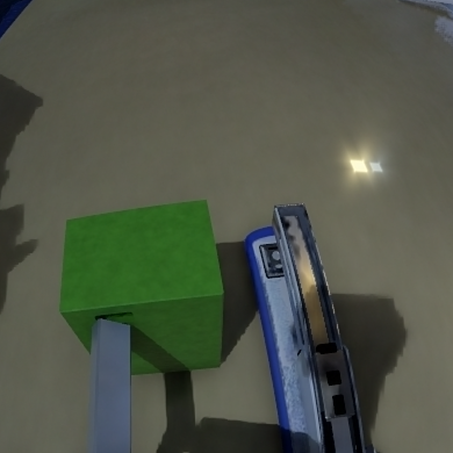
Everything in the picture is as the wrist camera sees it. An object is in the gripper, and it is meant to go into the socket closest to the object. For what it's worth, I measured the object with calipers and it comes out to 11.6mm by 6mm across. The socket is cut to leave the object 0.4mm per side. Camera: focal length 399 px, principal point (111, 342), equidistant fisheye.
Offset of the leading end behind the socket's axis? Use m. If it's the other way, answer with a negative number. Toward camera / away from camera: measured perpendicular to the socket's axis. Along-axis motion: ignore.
+0.0030

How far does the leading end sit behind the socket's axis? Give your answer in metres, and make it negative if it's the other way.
+0.0030

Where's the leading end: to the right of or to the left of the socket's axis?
Left

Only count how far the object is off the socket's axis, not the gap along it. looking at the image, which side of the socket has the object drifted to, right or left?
left

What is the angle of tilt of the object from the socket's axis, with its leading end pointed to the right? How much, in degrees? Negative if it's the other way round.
+1

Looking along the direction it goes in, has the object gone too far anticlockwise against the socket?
No

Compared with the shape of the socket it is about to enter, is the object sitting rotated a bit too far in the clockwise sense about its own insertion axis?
Yes

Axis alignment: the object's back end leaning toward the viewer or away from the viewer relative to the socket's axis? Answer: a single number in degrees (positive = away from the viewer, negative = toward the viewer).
-3

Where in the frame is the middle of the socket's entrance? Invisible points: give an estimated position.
(115, 318)

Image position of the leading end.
(111, 326)

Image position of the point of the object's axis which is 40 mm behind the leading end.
(109, 446)

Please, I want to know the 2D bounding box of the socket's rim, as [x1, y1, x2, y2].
[93, 311, 135, 325]

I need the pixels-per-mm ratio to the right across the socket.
3.1

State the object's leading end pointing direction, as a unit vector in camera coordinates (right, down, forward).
[0.02, -0.88, 0.47]

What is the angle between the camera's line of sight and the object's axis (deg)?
59 deg

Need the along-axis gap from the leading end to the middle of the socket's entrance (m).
0.0012 m

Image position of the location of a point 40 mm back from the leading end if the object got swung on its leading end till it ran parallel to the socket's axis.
(112, 448)

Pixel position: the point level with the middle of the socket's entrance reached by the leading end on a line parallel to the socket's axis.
(111, 323)

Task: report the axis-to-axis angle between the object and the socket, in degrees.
4 deg
